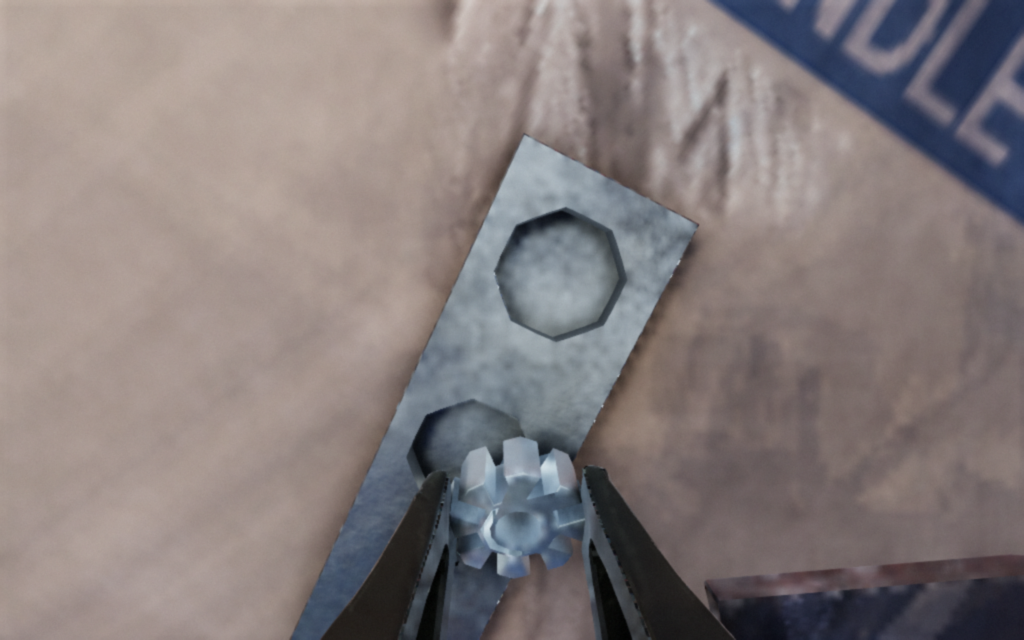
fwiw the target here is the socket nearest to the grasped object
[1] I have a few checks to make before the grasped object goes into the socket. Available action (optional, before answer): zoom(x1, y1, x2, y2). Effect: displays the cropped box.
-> zoom(290, 230, 700, 640)
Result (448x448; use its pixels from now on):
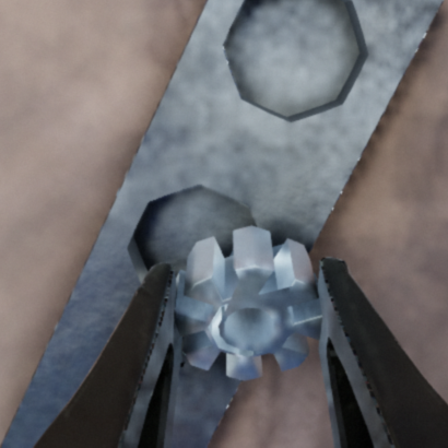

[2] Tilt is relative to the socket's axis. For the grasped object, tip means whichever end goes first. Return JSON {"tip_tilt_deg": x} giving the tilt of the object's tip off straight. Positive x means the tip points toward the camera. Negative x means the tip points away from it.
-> {"tip_tilt_deg": 14.5}

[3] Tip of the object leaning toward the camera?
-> Yes

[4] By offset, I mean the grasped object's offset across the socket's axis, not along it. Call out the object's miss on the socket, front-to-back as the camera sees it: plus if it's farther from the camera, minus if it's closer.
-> +2.6 mm

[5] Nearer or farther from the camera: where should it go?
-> nearer

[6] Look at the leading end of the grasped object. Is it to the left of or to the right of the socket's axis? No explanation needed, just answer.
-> right

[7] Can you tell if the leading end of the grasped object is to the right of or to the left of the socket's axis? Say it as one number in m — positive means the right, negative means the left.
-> 0.0120

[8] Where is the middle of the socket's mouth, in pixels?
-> [196, 250]

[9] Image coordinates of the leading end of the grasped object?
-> [246, 282]

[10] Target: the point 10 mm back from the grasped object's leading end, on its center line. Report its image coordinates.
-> [248, 319]

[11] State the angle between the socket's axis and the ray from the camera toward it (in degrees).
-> 27.3°

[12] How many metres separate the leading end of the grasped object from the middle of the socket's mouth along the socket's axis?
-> 0.0094 m

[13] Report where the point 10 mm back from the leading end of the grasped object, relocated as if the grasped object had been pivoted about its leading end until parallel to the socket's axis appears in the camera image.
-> [248, 309]

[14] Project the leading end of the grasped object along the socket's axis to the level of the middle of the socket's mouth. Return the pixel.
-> [245, 261]
